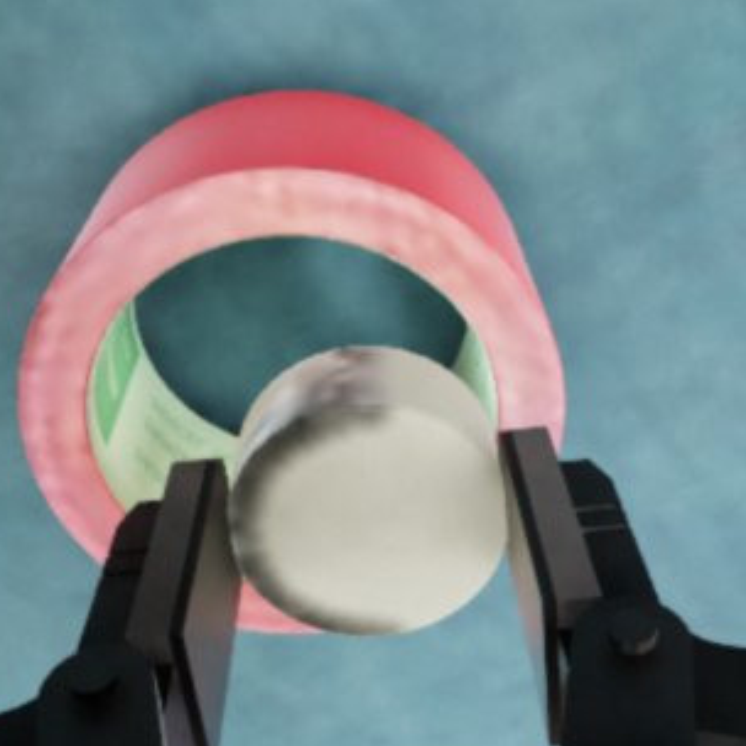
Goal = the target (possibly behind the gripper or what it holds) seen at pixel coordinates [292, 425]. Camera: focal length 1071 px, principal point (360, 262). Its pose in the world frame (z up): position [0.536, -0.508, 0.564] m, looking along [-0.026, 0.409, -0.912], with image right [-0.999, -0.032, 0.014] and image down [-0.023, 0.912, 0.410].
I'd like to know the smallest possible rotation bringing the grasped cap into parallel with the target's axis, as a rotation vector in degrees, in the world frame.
[-1, 0, 0]
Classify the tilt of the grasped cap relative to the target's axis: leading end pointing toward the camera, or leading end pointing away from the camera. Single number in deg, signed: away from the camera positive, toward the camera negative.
1
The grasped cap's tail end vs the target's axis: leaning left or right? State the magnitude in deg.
0°
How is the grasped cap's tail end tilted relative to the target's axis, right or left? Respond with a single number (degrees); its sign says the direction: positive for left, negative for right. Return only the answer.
0
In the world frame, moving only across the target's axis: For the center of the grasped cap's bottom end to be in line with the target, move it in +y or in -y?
+y
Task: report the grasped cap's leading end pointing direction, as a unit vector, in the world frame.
[0.00, 0.02, -1.00]
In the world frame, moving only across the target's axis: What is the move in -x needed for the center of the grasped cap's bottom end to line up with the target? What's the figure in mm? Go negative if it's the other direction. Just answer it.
-12.6
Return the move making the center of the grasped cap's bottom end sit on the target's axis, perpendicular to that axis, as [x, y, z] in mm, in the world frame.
[12.6, 10.4, 0.0]
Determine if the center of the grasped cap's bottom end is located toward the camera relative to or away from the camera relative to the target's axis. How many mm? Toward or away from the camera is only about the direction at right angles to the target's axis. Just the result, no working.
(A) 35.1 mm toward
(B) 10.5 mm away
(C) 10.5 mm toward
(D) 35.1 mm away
C
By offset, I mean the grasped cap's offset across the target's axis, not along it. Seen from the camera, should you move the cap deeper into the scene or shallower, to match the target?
Deeper
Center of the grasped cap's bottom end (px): (366, 457)
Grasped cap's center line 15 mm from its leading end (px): (368, 515)
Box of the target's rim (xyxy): [84, 234, 500, 588]
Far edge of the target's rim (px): (291, 589)
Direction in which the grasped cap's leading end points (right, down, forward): [-0.01, -0.39, 0.92]
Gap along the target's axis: 24.8 mm
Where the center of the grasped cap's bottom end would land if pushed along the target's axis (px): (363, 377)
